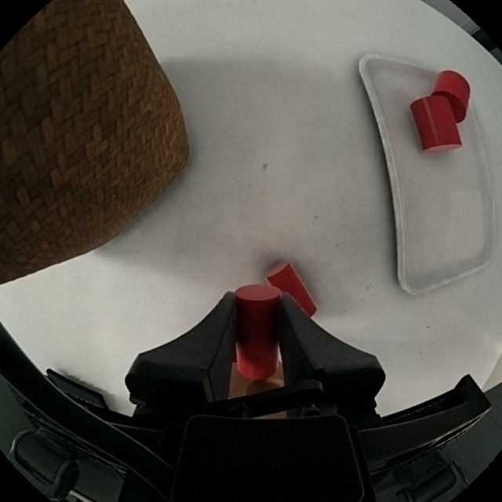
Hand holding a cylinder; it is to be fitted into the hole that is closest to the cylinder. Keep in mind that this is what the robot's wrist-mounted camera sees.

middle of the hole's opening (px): [268, 391]
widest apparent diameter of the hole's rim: 44 px
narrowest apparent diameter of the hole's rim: 30 px
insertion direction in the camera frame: [0.01, 0.99, 0.17]
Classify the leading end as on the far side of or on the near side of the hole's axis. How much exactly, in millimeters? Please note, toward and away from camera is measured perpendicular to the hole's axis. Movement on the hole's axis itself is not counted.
far side, 9.5 mm
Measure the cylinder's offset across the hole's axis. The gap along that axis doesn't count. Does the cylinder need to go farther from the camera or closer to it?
Closer to the camera, by 9.5 mm.
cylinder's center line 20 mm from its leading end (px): [257, 339]
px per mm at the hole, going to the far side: 1.1
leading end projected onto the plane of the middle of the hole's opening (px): [257, 380]
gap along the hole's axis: 12.4 mm
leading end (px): [257, 366]
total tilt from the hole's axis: 1°
